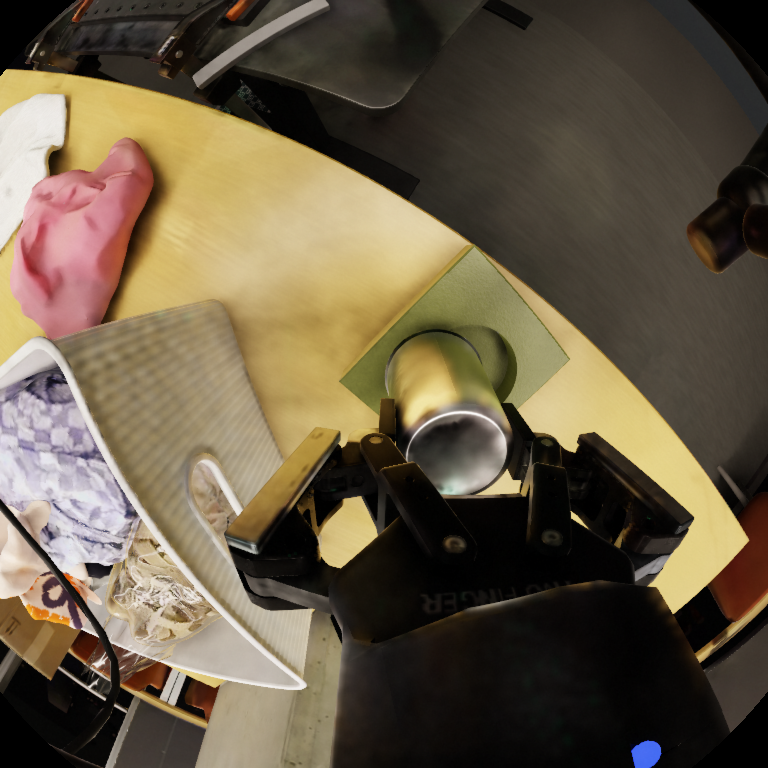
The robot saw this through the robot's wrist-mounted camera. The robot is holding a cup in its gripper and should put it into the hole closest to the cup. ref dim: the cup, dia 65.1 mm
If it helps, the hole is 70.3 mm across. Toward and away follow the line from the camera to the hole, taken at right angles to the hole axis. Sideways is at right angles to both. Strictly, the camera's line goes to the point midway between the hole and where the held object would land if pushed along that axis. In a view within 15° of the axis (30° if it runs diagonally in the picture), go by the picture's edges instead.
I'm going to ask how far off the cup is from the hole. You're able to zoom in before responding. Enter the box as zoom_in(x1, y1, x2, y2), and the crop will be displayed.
zoom_in(300, 290, 570, 560)
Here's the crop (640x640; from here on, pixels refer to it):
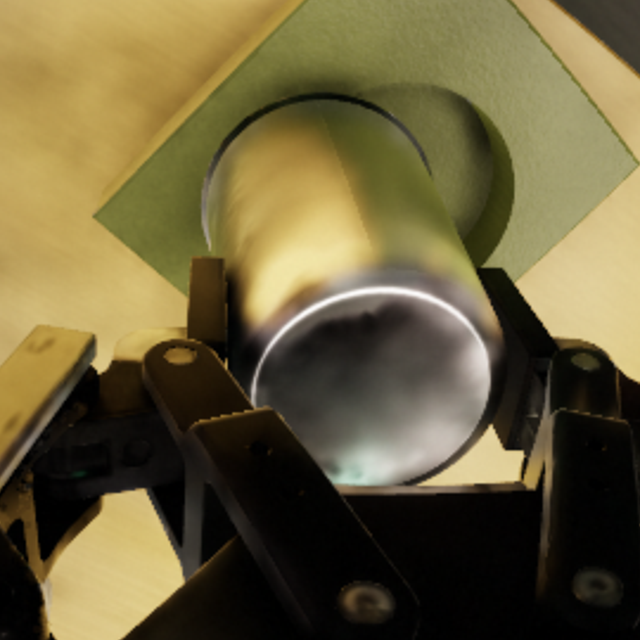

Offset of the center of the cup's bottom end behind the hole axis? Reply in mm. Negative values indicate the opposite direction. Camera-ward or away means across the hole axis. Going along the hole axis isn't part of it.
-14.4

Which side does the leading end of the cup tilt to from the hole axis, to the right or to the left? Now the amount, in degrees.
right, 1°

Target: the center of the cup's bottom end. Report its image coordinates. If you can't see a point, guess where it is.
[319, 206]

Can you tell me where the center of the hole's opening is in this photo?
[403, 199]

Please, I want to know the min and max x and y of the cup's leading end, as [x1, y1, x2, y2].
[201, 92, 433, 309]

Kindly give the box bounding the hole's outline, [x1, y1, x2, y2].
[285, 82, 514, 305]

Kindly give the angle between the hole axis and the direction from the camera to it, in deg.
23°

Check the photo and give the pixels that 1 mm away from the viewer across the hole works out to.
3.1

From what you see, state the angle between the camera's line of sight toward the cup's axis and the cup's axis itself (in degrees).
22°

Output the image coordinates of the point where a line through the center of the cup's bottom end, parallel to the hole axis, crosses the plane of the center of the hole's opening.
[314, 191]

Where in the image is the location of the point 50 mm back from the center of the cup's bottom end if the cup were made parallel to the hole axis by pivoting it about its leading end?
[344, 286]
